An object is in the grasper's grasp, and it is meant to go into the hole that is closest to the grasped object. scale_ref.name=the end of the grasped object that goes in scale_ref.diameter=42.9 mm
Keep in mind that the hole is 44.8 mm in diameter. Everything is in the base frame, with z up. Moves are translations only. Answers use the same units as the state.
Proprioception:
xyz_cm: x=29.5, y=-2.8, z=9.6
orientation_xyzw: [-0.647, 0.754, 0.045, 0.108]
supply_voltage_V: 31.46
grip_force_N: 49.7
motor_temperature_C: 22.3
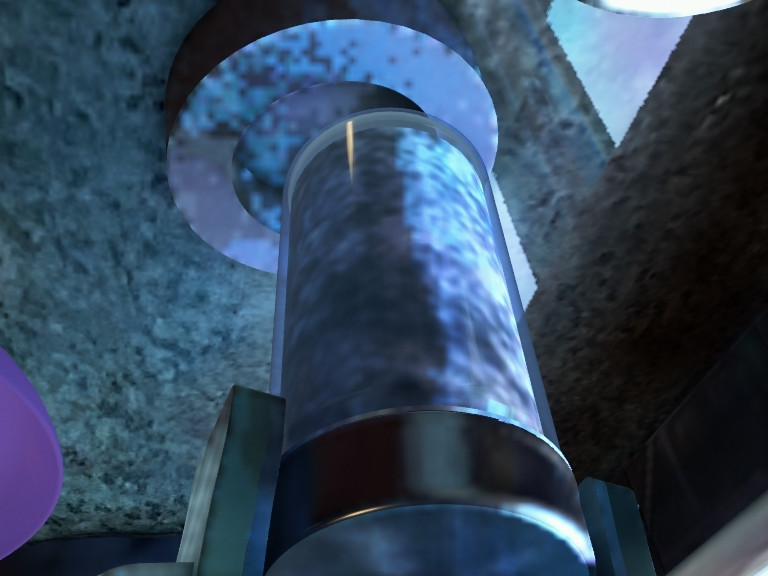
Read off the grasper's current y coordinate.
-2.8

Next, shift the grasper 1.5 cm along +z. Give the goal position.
x=29.5, y=-2.8, z=11.1
